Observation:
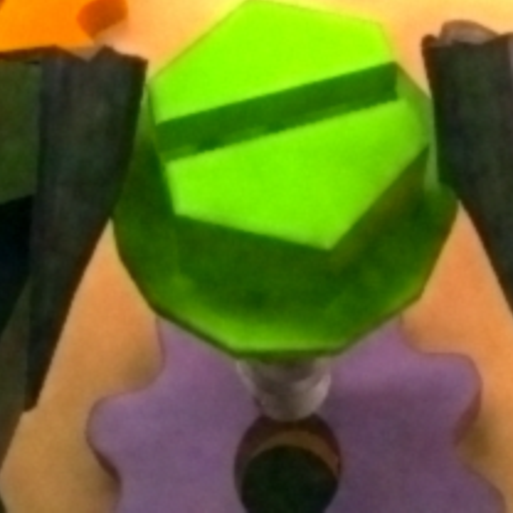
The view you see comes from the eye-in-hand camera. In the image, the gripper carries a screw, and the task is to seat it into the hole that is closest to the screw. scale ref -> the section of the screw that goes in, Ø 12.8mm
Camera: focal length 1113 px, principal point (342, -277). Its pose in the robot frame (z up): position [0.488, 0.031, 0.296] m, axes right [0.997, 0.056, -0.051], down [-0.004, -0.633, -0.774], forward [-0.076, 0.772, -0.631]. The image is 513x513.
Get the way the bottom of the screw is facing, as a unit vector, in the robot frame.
[-0.09, -0.01, -1.00]
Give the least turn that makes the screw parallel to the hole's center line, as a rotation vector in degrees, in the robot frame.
[1, -5, 0]
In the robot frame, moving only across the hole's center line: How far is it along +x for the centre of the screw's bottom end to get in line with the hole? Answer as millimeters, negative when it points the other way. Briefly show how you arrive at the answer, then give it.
Move right ≈ -2.5 mm, along [0.95, 0.32, 0.00]
Move farther from the camera ≈ -8.0 mm, along [-0.32, 0.95, 0.00]
x: -2.5 × 0.95 + -8.0 × -0.32 = 0.2 mm
Answer: 0.2
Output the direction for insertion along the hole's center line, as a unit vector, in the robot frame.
[0.00, 0.00, -1.00]
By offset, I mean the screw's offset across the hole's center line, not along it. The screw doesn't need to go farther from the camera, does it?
No, it doesn't.
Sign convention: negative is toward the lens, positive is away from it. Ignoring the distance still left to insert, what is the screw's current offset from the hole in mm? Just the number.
8.0
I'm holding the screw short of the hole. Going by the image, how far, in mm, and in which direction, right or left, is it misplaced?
2.5 mm, right
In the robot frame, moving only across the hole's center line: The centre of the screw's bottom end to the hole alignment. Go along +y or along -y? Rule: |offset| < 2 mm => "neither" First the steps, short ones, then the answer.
Move right ≈ -2.5 mm, along [0.95, 0.32, 0.00]
Move farther from the camera ≈ -8.0 mm, along [-0.32, 0.95, 0.00]
y: -2.5 × 0.32 + -8.0 × 0.95 = -8.4 mm
Answer: -y
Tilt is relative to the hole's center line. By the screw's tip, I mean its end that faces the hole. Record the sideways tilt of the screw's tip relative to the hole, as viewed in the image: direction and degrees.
Left, 5°
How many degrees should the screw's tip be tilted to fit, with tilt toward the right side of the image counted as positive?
5°
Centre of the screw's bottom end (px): (287, 374)
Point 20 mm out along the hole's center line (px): (272, 403)
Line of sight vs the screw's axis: 21°
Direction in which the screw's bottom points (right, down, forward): [-0.04, 0.78, 0.63]
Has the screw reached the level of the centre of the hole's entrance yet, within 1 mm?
No
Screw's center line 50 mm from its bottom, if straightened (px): (246, 169)
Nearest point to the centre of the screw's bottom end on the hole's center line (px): (283, 449)
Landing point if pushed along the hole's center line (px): (291, 392)
